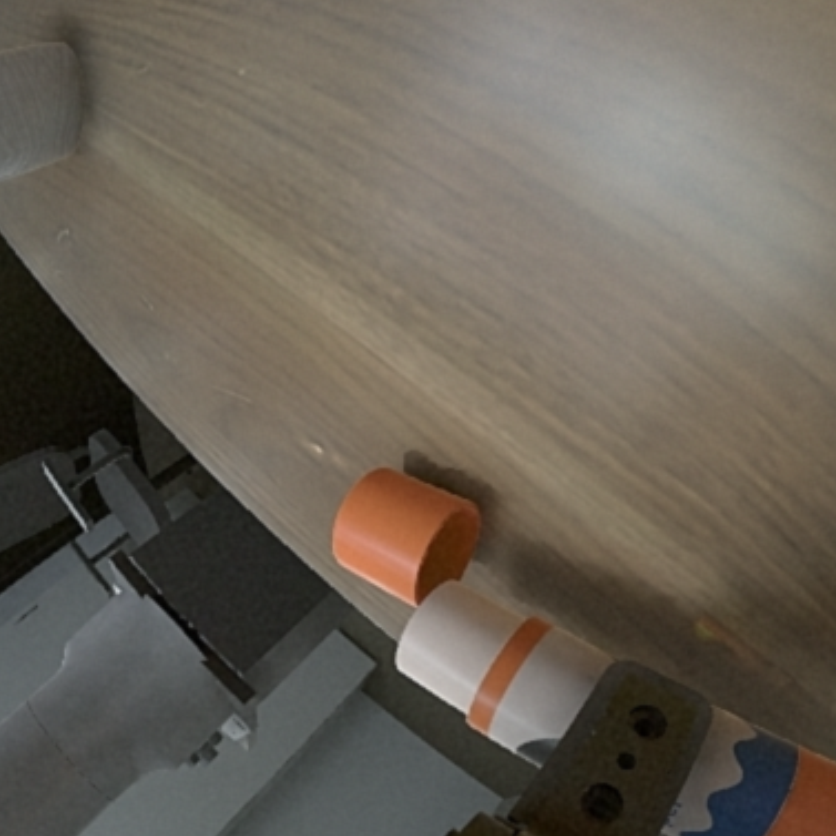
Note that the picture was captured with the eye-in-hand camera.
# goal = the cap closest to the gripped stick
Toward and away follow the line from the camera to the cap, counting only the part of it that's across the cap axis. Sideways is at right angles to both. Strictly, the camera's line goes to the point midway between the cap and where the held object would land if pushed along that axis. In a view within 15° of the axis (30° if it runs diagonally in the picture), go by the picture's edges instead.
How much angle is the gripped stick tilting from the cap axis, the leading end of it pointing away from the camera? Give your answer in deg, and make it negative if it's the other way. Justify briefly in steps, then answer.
If it were straight, the gripped stick would be seen about 70° from end-on
It's seen about 69° from end-on
Its back end leans 70 - 69 = 1° towards the camera, so its leading end points away from the camera
So: 1
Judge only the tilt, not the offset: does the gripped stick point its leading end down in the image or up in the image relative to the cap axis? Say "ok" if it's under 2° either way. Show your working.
Leading end at (430, 626)
50 mm back along its center line: (625, 737)
If it were straight, that would be at (631, 725)
The difference has a component of 14.0 px down in the image
At about 4.77 px/mm, that's 14.0 / 4.77 = 2.9 mm
Its back end leans asin(2.9 / 50) = 3° that way, so its leading end points up in the image
So: Up
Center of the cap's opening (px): (449, 557)
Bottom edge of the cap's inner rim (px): (424, 606)
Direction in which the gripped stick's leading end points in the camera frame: [-0.82, -0.38, 0.44]
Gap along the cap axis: 3.4 mm
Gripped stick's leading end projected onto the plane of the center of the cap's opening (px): (417, 620)
